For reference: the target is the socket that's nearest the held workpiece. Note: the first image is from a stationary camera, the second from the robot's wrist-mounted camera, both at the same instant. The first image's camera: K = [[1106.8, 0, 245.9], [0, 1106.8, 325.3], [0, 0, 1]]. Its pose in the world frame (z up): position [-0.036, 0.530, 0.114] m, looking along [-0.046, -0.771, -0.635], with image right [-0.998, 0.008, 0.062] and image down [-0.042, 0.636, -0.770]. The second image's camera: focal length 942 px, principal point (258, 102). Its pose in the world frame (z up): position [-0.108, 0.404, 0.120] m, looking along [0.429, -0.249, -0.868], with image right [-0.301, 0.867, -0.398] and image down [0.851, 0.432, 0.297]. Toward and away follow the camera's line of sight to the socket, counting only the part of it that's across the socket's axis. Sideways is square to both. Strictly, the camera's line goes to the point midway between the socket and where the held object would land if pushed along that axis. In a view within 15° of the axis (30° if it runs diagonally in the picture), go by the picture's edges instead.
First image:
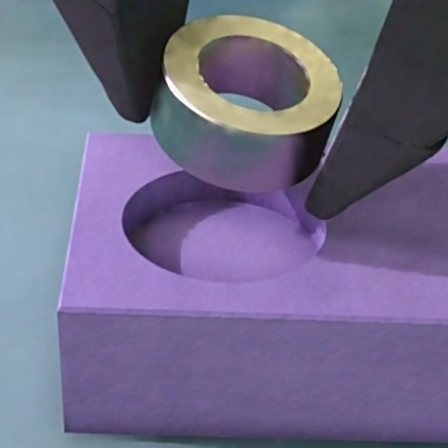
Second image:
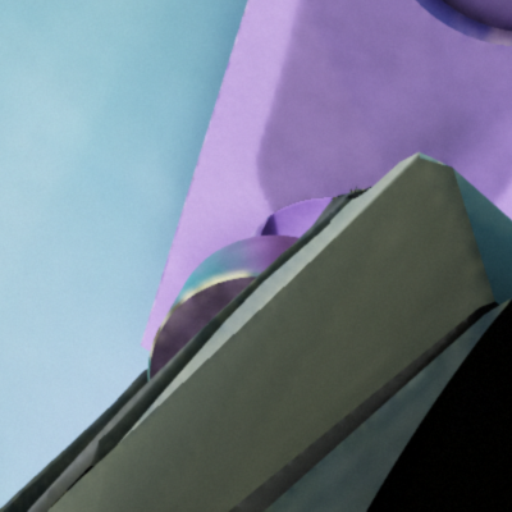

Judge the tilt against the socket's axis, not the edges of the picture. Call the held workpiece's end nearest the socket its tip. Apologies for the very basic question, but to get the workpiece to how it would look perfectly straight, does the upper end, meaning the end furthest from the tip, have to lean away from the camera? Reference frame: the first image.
Yes

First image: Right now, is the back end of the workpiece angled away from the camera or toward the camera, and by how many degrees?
Toward the camera, 11 degrees

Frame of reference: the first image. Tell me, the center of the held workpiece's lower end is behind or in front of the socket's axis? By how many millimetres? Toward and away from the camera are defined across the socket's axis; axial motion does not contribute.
4.1 mm behind

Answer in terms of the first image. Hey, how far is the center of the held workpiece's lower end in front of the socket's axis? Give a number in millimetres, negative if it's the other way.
-4.1

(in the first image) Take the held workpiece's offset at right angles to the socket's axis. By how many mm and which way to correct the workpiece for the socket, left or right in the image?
1.1 mm left

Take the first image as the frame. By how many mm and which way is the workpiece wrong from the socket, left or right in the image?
1.1 mm right
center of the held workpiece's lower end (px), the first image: (237, 130)
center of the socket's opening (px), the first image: (224, 220)
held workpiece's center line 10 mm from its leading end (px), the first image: (253, 74)
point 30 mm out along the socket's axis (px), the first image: (235, 26)
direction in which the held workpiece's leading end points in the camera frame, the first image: [-0.22, 0.62, 0.76]
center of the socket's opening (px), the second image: (346, 310)
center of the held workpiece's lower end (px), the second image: (282, 339)
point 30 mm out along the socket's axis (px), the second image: (246, 464)
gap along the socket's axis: 12.6 mm
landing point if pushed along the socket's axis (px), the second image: (320, 286)
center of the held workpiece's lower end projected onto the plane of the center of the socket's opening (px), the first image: (232, 205)
